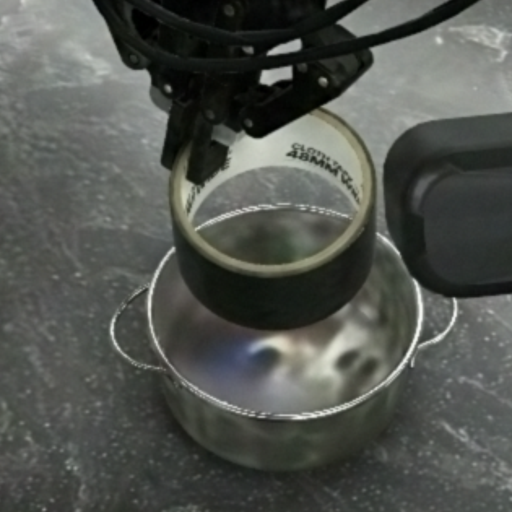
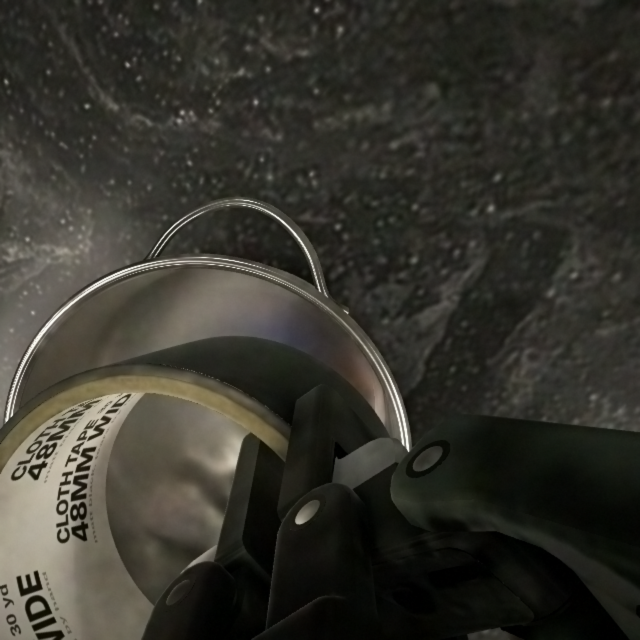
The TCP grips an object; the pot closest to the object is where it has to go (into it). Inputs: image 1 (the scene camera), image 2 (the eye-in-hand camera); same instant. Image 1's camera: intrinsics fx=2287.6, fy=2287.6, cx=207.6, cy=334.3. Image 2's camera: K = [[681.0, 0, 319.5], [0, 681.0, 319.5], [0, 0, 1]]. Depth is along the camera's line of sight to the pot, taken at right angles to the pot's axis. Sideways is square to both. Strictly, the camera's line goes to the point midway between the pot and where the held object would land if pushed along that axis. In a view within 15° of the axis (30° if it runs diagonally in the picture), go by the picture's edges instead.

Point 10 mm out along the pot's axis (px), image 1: [284, 292]

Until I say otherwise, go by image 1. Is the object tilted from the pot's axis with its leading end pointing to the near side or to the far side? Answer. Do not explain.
Far side
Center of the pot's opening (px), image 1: [284, 306]
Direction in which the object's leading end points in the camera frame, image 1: [0.06, 0.45, 0.89]
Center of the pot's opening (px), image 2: [202, 462]
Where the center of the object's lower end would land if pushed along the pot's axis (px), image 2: [255, 465]

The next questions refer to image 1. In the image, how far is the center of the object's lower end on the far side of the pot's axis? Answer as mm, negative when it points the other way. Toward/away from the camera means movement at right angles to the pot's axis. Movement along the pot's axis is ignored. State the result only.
+15

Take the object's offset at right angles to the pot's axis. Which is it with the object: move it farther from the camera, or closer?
Move it closer to the camera, 15 mm.

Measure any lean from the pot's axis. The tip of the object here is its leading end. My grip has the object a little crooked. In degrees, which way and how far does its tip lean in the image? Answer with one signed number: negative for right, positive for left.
-2.4°

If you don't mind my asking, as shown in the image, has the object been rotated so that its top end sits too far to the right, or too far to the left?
Its top end sits 2.4° too far to the left.
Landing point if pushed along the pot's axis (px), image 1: [274, 280]
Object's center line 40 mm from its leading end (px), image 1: [272, 195]
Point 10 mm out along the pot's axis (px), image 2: [194, 475]
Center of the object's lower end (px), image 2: [239, 505]
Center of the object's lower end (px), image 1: [275, 242]

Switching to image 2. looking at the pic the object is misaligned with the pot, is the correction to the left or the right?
to the left

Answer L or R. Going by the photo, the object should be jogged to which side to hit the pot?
L
